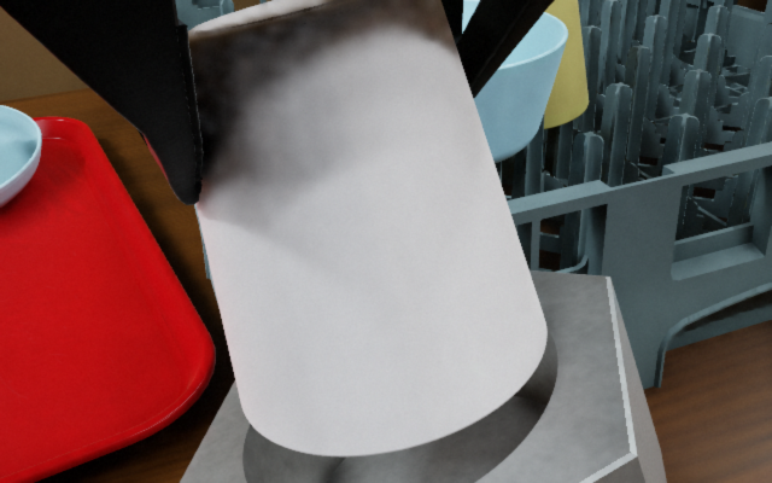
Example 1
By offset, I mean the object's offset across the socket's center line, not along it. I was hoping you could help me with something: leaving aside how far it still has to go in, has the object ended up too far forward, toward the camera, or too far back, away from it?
back
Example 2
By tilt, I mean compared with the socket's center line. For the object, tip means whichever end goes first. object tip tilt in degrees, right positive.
-8
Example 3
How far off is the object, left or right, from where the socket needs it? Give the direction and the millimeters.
3 mm right
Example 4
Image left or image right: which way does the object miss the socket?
Image right
